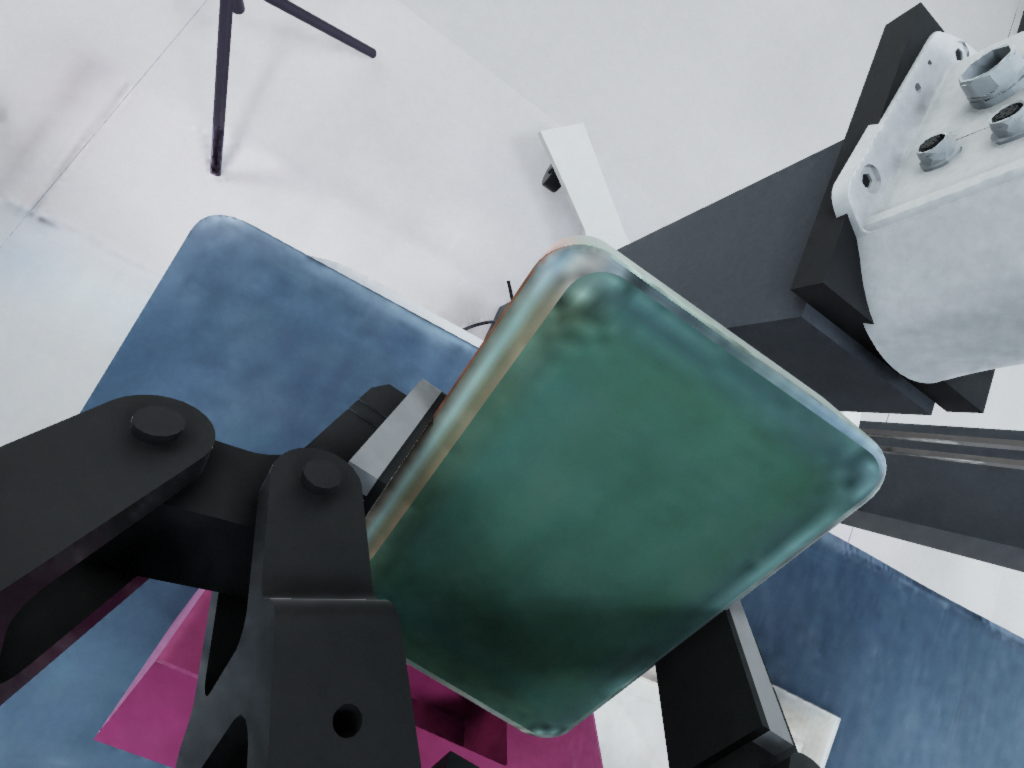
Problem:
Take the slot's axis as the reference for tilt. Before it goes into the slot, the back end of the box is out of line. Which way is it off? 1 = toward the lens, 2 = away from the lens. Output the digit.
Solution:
1
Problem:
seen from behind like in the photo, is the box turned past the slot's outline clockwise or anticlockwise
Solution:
clockwise
